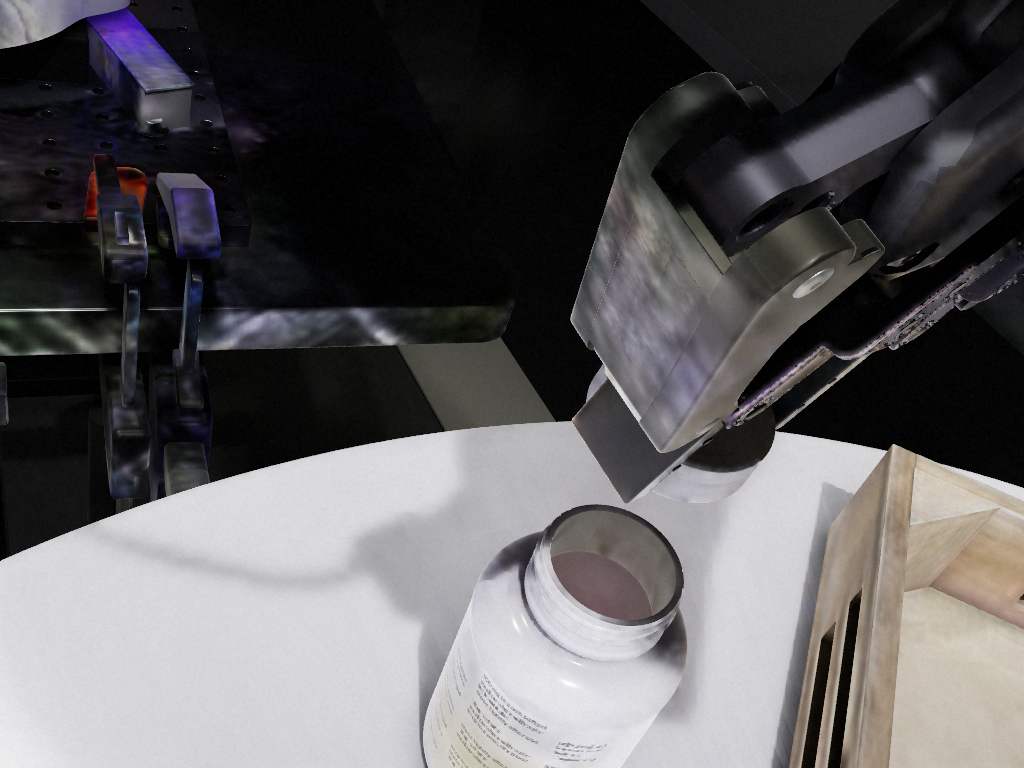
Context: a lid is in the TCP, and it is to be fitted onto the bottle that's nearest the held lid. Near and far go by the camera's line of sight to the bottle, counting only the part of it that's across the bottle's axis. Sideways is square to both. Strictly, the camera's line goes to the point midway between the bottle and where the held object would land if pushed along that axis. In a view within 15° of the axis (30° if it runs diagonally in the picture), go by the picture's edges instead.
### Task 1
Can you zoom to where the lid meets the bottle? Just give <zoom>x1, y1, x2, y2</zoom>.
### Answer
<zoom>500, 200, 950, 650</zoom>
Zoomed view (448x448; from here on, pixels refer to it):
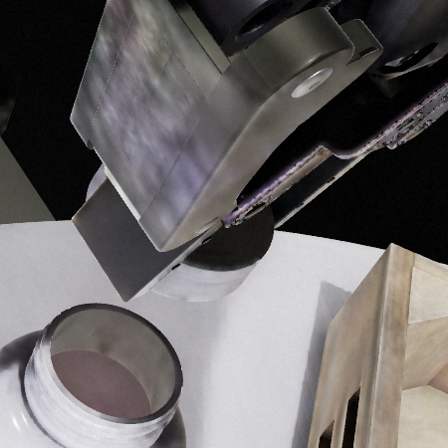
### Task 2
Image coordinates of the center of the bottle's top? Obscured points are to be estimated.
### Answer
x=113, y=360
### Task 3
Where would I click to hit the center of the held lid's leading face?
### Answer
x=169, y=225
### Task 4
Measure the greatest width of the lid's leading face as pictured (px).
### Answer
183 px
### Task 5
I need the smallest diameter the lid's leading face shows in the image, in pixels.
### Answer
125 px
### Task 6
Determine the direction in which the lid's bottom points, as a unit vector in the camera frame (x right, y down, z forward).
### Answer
[-0.32, 0.62, 0.72]
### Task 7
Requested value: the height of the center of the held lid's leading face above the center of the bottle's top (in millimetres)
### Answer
36 mm
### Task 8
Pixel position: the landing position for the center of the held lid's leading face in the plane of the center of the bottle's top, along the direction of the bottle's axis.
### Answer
x=117, y=325
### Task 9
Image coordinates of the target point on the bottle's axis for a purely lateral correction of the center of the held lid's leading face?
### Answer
x=167, y=261
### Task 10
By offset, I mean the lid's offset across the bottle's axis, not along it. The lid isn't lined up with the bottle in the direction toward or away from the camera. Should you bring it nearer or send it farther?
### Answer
Nearer
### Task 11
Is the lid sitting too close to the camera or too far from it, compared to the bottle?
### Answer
Too far
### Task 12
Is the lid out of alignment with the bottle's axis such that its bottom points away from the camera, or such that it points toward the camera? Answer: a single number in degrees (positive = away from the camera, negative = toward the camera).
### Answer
3
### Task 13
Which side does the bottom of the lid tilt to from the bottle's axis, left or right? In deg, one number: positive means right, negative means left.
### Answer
-6
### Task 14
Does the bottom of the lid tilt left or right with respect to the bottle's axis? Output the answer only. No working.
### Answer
left
